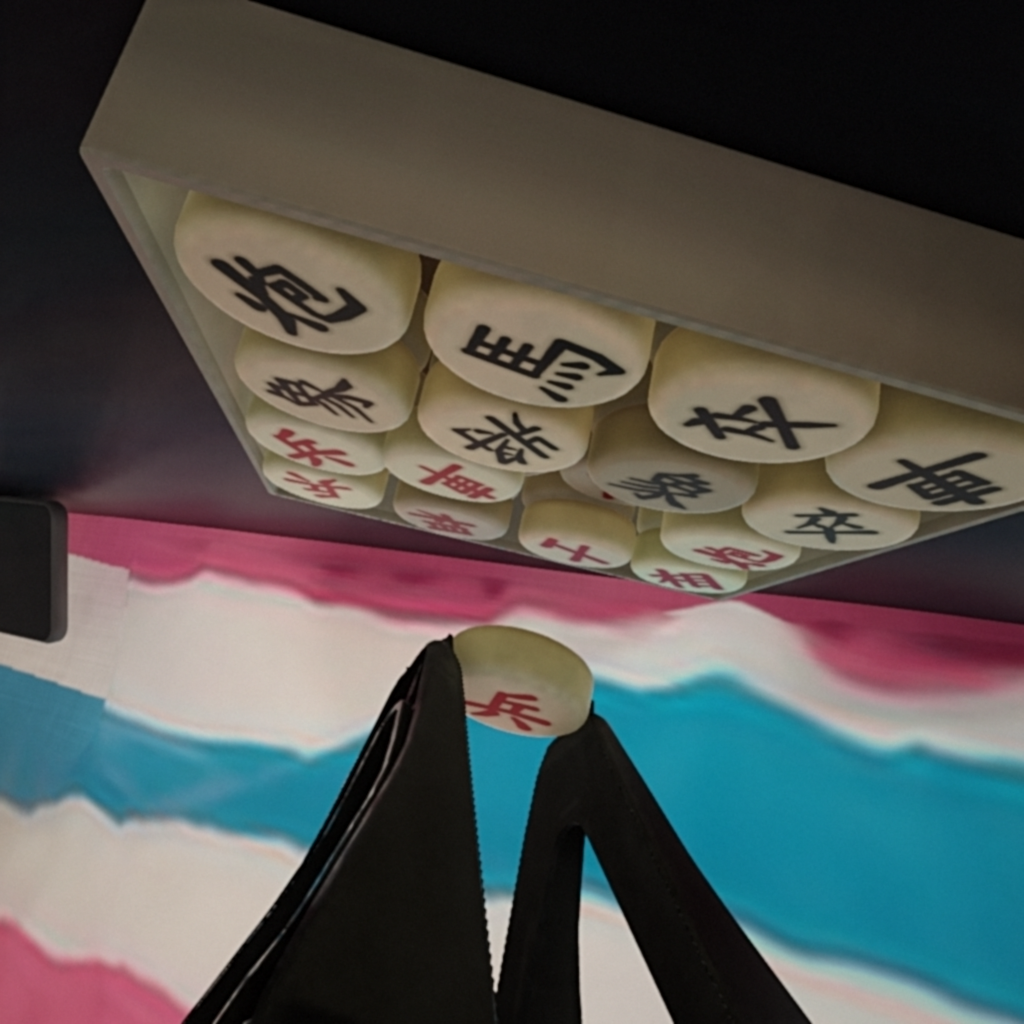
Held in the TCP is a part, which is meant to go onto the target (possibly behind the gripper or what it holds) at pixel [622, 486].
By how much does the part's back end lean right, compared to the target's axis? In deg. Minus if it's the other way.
-3
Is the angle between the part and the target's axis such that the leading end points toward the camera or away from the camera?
Away
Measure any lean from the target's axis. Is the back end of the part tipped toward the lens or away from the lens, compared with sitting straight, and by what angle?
Toward the lens, 20°
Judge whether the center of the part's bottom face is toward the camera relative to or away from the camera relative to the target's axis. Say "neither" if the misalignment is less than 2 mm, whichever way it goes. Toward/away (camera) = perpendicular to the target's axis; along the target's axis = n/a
Toward
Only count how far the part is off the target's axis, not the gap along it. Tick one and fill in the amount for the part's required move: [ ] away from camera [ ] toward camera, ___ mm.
Away from camera, 7.4 mm
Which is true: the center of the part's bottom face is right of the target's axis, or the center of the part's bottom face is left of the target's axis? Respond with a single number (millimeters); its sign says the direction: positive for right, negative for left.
-12.8
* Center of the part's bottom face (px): (521, 659)
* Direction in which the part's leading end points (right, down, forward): [0.25, -0.77, 0.59]
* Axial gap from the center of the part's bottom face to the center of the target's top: 38.1 mm
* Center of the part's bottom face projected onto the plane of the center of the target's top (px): (560, 462)
